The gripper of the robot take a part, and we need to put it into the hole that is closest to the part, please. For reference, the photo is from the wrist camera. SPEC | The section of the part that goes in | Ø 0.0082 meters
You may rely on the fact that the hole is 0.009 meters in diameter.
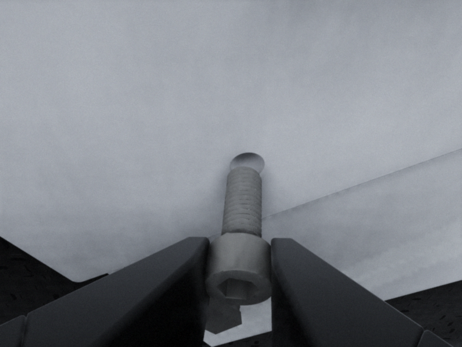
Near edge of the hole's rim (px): (245, 153)
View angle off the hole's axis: 43 deg
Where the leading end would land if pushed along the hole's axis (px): (240, 156)
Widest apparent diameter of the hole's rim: 34 px
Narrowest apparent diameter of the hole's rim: 25 px

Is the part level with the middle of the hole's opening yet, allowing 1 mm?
No
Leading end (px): (244, 179)
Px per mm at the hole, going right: 3.8
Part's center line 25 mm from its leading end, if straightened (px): (259, 273)
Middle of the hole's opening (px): (247, 166)

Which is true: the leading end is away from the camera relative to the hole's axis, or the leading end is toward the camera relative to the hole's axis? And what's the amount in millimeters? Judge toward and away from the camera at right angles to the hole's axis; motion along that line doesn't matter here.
Toward, 3.7 mm

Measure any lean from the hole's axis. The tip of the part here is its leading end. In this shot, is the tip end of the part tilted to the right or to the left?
It's tilted to the right.

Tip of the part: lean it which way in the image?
Left
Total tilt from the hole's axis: 8 deg
